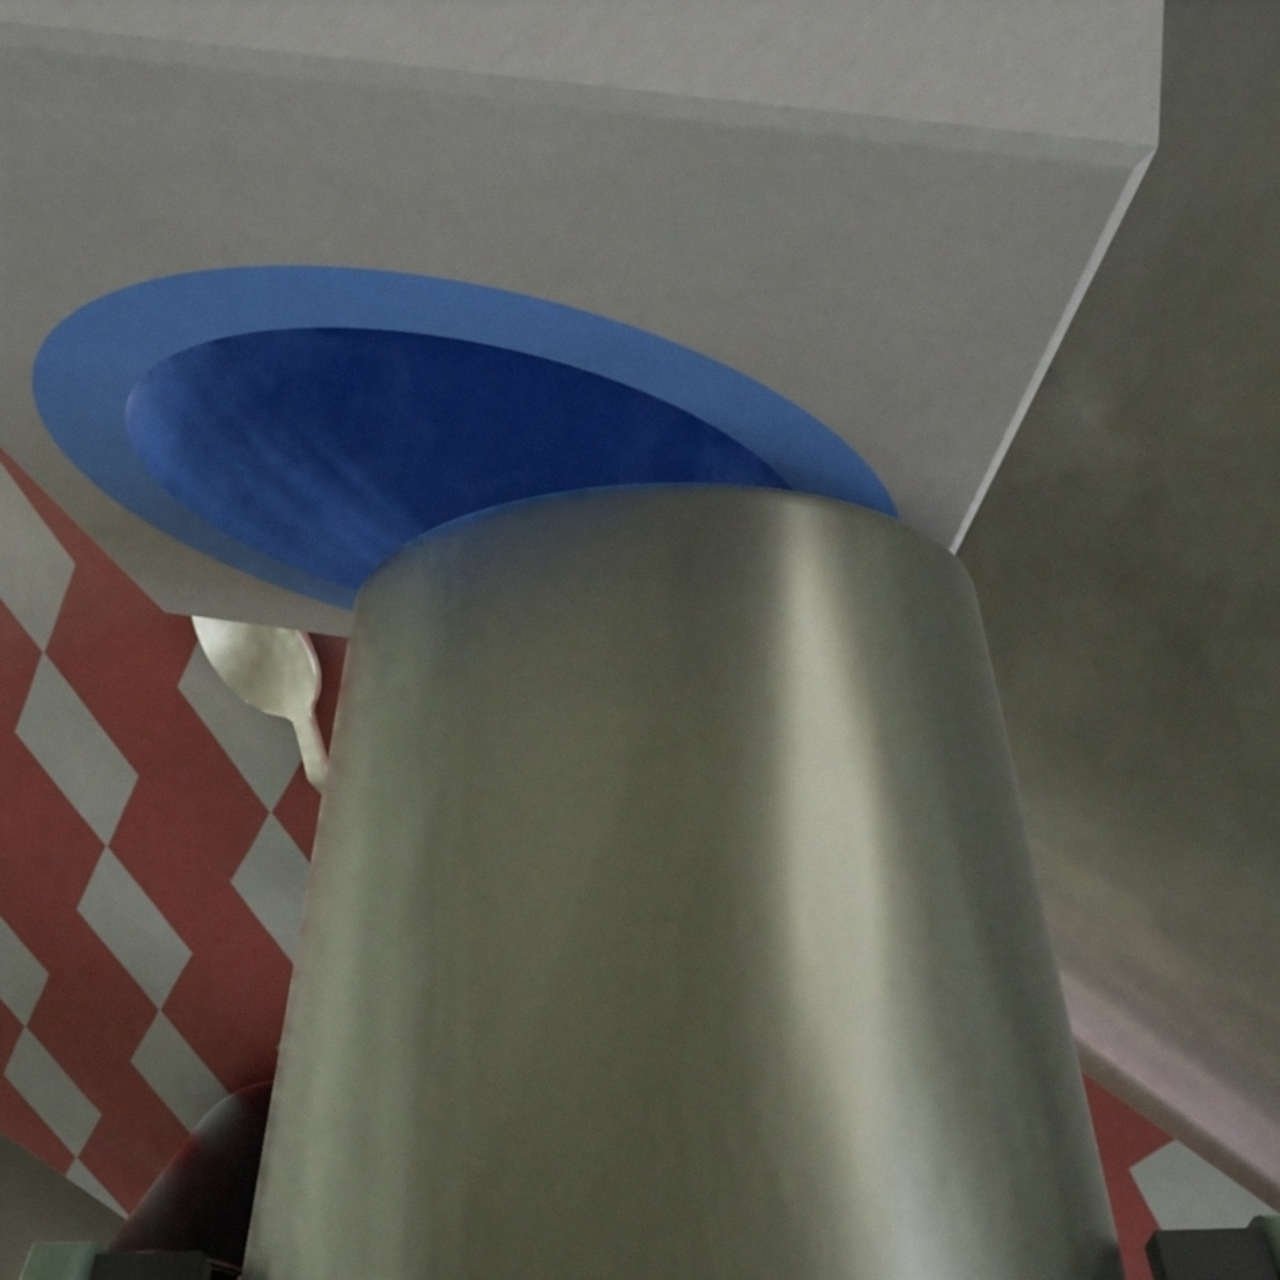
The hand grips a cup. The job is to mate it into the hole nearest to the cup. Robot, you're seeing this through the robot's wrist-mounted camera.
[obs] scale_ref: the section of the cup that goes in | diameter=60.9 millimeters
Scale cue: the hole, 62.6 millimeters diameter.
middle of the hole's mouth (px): (475, 512)
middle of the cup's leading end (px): (663, 623)
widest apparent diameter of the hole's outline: 701 px
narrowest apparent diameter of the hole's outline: 271 px
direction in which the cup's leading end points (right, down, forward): [-0.02, -0.93, 0.37]
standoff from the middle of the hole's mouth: 8.6 mm
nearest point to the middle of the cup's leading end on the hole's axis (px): (457, 598)
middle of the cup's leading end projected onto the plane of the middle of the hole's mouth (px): (677, 535)
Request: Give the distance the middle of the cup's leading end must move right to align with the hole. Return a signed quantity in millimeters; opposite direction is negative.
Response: -18.5
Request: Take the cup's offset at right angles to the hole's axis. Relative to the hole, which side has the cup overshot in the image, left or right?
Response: Right
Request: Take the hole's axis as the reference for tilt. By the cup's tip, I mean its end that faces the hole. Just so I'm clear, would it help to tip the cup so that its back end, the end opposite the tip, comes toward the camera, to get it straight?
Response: No
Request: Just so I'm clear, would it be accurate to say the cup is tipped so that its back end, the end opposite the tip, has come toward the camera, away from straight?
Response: Yes
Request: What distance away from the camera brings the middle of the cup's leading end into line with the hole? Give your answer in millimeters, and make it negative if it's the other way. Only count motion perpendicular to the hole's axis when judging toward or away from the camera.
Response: 3.3
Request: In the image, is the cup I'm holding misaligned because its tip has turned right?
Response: No
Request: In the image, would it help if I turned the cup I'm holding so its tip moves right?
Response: Yes
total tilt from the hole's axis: 9.9 deg
